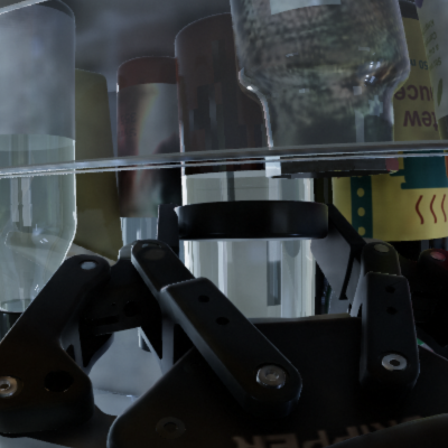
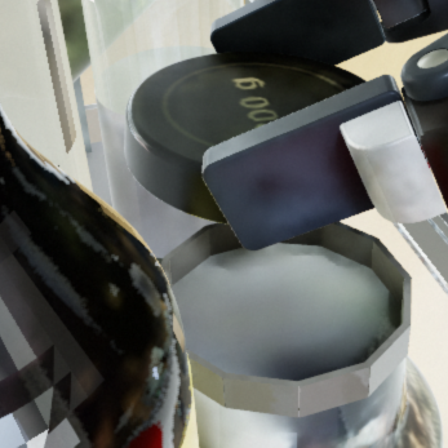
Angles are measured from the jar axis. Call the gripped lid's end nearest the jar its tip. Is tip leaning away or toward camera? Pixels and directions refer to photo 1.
away

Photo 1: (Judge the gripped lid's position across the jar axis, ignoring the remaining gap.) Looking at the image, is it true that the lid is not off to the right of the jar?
Yes

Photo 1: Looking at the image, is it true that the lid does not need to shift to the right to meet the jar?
No
